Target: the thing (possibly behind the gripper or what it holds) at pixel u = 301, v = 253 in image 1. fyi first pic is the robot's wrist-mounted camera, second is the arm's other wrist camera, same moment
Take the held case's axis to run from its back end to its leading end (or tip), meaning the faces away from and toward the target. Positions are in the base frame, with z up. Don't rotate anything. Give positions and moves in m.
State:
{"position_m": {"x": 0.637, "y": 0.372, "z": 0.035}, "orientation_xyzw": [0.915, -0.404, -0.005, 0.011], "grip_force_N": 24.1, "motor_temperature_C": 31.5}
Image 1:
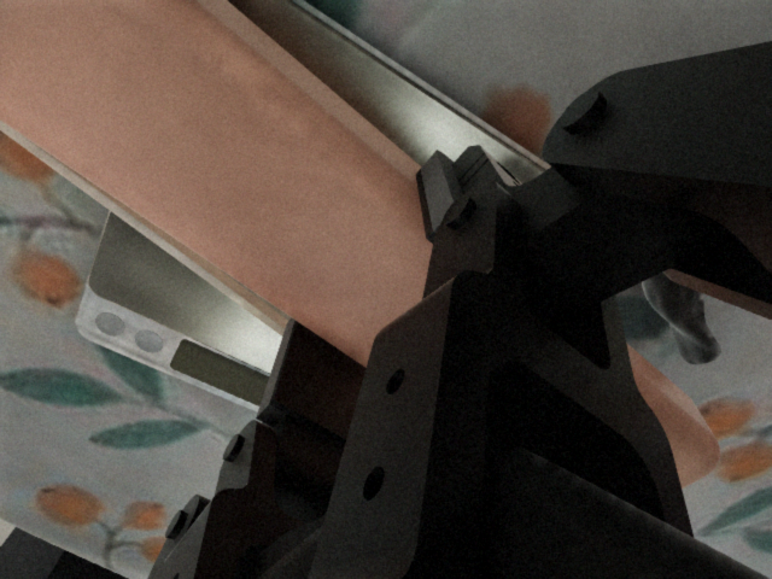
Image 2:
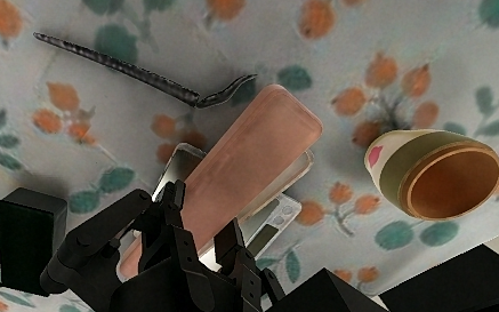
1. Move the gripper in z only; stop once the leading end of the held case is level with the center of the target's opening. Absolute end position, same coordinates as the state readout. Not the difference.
{"x": 0.637, "y": 0.372, "z": 0.031}
